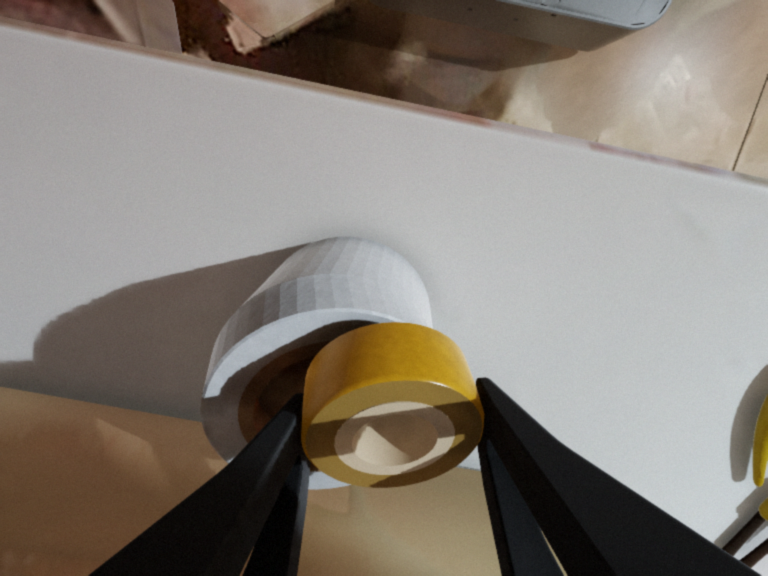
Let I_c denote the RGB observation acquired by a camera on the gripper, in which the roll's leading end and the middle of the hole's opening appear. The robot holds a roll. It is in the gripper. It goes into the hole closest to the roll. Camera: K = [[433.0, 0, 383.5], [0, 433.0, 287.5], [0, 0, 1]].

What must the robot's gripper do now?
Swing the roll's rear end 6° to the right and 5° toward the viewer, pivoting on its leading end. Shift the roll 16 mm to the left and 13 mm away from the viewer. Then guide it straight in.
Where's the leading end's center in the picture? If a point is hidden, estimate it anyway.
x=387, y=380
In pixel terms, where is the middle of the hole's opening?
x=332, y=412
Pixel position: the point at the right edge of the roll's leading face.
x=467, y=370
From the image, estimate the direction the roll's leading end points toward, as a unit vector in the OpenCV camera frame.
[-0.09, -0.59, 0.80]
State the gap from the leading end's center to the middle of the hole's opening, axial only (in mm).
5 mm
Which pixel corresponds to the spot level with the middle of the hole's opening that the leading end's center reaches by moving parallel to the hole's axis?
x=383, y=367
